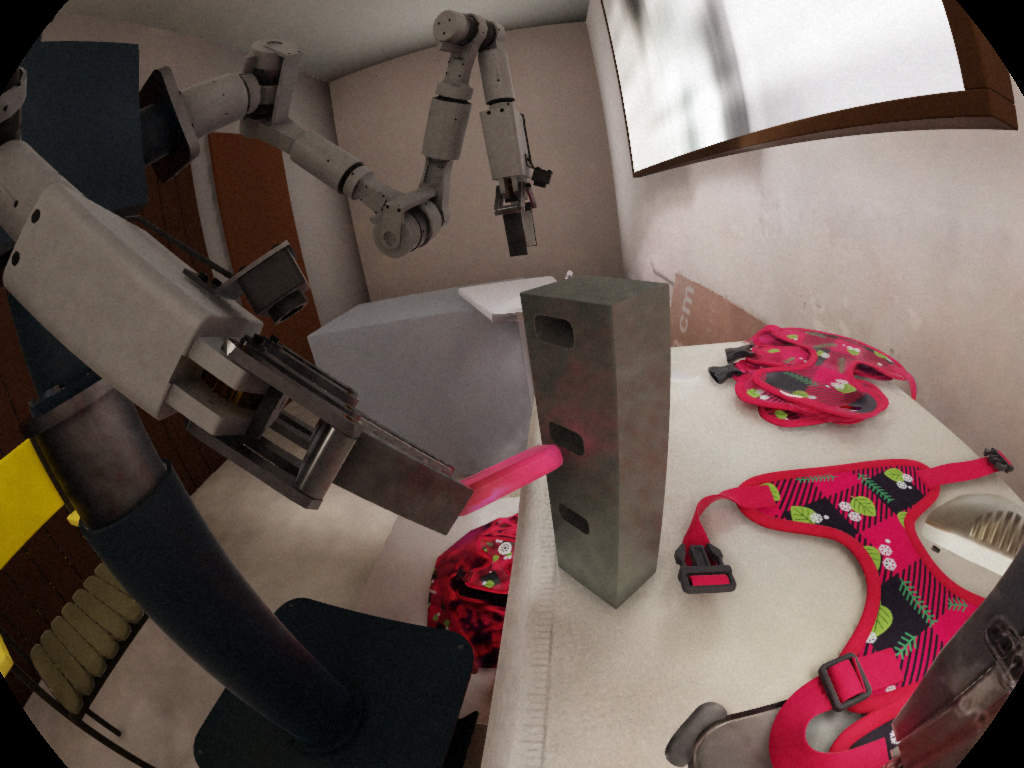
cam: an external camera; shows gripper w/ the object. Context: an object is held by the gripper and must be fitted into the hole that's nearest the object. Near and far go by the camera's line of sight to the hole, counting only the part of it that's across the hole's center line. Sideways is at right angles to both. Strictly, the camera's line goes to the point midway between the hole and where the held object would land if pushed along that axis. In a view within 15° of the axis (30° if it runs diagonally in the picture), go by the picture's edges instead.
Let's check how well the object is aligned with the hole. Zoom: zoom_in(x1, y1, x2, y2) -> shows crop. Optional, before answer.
zoom_in(430, 390, 620, 580)
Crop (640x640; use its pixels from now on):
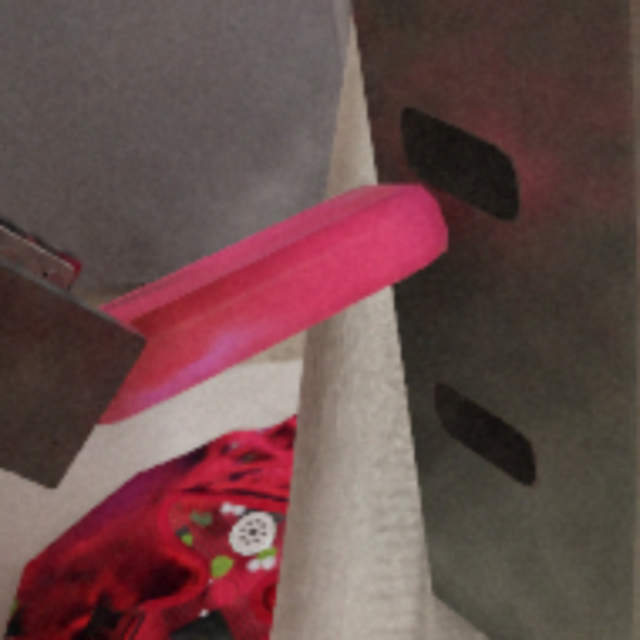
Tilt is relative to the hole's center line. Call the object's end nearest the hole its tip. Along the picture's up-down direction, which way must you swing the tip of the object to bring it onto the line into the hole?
Upward
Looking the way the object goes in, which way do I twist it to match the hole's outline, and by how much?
Clockwise, 25°
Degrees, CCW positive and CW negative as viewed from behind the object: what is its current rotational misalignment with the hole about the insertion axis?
25°
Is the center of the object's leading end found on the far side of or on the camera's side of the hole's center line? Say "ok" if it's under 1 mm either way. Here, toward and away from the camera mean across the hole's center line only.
Far side
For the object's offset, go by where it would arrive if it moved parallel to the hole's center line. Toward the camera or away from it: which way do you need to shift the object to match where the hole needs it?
Toward
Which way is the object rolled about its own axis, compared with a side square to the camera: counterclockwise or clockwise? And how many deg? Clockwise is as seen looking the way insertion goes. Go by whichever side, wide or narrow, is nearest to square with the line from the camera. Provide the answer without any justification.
Clockwise, 14°
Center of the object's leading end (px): x=415, y=211
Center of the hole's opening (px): x=457, y=163
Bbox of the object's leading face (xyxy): [380, 180, 454, 242]
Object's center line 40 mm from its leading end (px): x=191, y=323
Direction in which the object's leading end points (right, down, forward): [0.84, -0.33, 0.43]
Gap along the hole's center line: 4.9 mm
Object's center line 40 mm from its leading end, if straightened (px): x=204, y=336
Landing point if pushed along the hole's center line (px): x=439, y=197
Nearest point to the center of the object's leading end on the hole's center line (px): x=433, y=177
